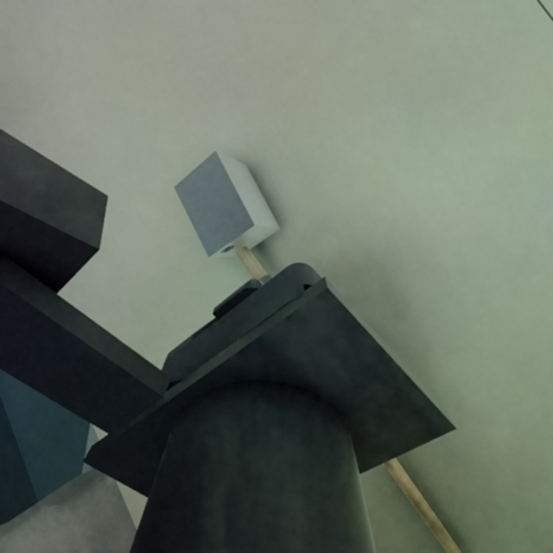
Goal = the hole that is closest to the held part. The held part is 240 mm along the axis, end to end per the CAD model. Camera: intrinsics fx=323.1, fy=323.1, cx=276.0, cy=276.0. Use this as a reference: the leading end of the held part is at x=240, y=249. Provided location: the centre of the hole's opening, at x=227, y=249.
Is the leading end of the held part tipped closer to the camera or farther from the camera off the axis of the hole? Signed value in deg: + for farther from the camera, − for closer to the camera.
1
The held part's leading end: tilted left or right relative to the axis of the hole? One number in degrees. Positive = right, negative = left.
-8
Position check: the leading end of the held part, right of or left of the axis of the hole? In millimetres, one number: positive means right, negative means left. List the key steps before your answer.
Leading end at x=240, y=249, hole at x=227, y=249
Gap along the axis ≈ 2.4 mm
Pushed straight in, it lands at x=239, y=246
Its miss has a component of 11.6 px right
Scale that way ≈ 1.67 px/mm
Offset = 11.6 / 1.67 = 6.9 mm
Answer: 6.9
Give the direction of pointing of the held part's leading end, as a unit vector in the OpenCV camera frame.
[-0.57, -0.81, 0.15]
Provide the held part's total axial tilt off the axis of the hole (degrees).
8
